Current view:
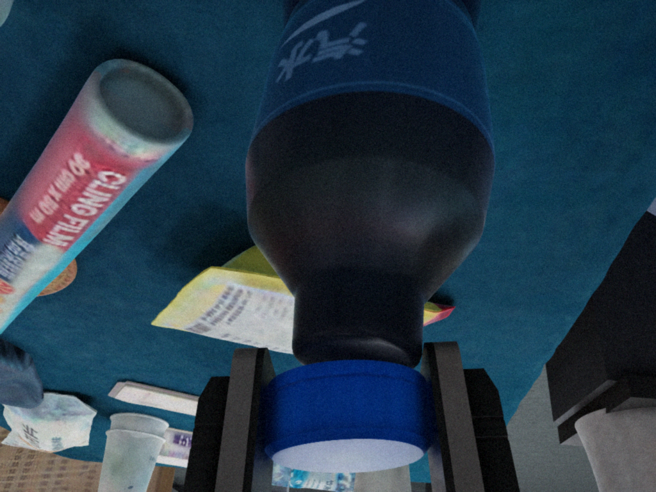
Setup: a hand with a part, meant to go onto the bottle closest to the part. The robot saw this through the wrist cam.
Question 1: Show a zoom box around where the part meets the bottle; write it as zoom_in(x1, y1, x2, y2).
zoom_in(230, 252, 470, 492)
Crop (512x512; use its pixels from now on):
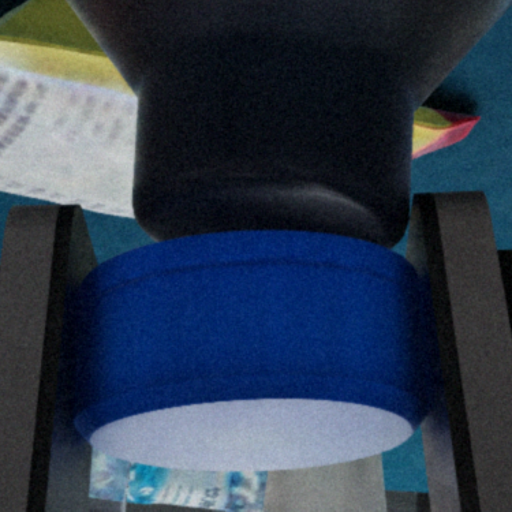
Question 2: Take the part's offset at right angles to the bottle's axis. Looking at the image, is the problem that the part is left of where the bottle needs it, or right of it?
It's left of it.
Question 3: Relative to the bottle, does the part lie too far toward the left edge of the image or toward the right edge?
It lies too far toward the left edge.
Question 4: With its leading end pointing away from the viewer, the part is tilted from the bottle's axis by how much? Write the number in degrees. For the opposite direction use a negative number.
1
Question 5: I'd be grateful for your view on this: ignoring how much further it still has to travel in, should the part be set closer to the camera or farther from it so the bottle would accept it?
closer
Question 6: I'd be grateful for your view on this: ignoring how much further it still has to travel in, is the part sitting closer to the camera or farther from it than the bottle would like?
farther
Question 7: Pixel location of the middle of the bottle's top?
(269, 233)
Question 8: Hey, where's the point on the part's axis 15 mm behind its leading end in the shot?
(254, 440)
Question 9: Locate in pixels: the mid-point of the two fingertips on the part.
(249, 292)
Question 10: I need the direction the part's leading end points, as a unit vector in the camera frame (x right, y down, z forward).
[-0.02, -0.84, 0.55]
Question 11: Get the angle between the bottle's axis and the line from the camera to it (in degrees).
69°
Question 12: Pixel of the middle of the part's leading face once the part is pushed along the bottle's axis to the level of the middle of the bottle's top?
(250, 253)
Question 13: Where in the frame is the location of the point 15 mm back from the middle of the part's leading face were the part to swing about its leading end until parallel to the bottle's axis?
(240, 440)
